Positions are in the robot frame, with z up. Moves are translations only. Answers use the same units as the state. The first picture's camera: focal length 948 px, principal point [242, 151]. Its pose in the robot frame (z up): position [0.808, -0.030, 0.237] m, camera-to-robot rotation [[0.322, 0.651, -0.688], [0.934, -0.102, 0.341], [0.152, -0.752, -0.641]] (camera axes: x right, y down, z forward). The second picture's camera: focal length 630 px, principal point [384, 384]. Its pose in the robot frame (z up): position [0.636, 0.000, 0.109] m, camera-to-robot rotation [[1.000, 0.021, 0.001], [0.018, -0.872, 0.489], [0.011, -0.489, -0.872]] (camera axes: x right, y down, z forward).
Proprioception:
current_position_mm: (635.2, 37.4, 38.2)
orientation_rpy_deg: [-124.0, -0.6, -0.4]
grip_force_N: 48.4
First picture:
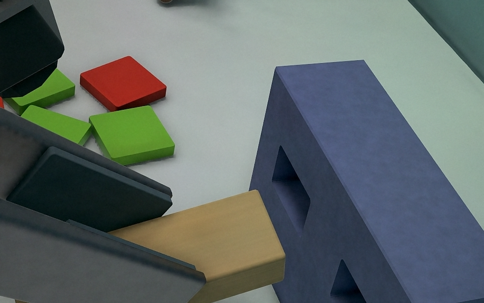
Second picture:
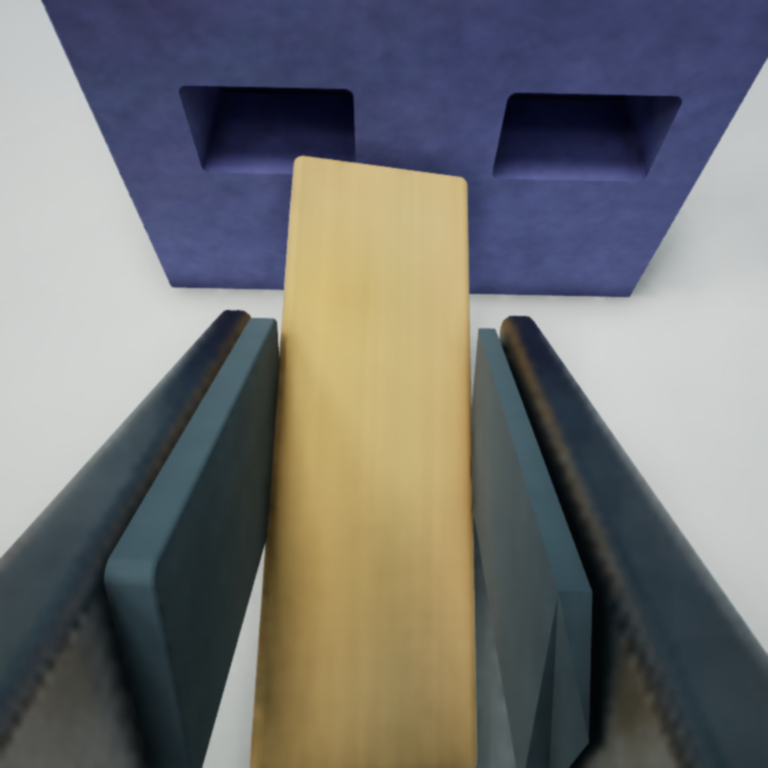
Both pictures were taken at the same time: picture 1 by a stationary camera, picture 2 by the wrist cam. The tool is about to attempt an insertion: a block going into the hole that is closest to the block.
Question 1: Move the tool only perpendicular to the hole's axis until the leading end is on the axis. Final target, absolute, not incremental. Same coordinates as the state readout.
(618.6, 37.4, 38.3)
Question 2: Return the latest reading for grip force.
48.4 N
